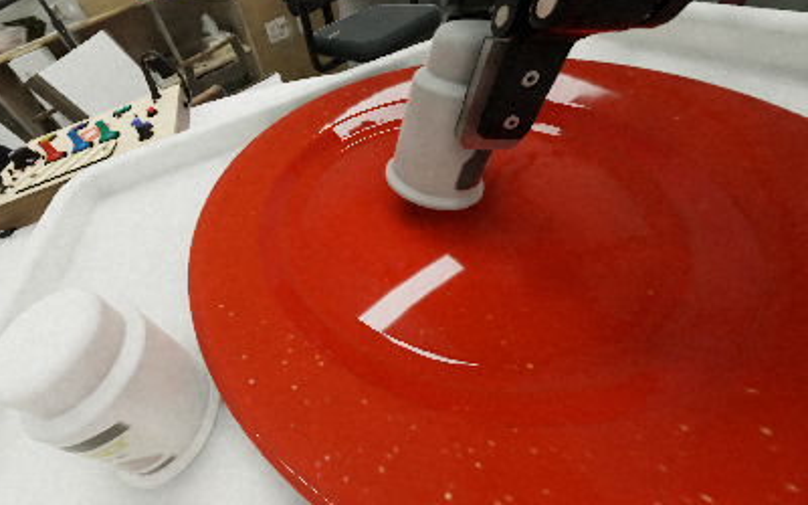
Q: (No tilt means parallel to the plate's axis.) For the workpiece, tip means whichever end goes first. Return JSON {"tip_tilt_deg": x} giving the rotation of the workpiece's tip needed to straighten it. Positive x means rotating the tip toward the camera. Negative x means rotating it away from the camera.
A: {"tip_tilt_deg": -6}

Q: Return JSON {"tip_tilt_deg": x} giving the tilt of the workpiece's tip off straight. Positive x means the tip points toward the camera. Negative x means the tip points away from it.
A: {"tip_tilt_deg": 6}

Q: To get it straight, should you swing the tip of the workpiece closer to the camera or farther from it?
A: farther

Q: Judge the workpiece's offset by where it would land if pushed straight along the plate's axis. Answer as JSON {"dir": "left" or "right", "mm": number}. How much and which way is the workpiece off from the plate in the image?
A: {"dir": "left", "mm": 3.8}

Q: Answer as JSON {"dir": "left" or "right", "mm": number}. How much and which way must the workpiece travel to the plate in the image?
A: {"dir": "right", "mm": 3.8}

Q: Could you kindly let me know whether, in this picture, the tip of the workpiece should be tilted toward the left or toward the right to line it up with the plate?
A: The tip should be tilted toward the right.

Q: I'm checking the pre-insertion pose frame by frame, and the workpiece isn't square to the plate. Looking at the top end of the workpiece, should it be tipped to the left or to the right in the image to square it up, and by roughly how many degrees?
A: To the left, about 14°
